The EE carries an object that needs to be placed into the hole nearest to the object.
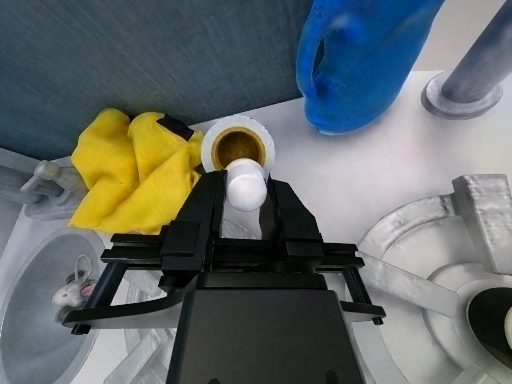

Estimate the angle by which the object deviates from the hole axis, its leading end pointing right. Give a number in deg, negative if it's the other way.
-1

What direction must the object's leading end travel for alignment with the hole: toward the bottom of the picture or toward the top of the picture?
Up

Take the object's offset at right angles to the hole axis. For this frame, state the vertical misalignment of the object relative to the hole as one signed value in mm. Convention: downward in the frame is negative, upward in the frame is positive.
-14.0 mm

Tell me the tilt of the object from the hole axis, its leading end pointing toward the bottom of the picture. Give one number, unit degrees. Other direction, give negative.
-6

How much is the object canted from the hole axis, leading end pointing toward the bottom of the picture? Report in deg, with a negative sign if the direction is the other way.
-6
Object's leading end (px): (244, 179)
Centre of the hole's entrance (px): (238, 155)
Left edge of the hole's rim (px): (215, 155)
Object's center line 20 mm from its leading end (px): (246, 191)

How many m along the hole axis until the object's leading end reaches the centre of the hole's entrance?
Unclear from nearly end-on: roughly 0.0000 to 0.0110 m. A side view would settle it.
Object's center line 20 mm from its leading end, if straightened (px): (245, 187)
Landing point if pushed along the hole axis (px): (243, 178)
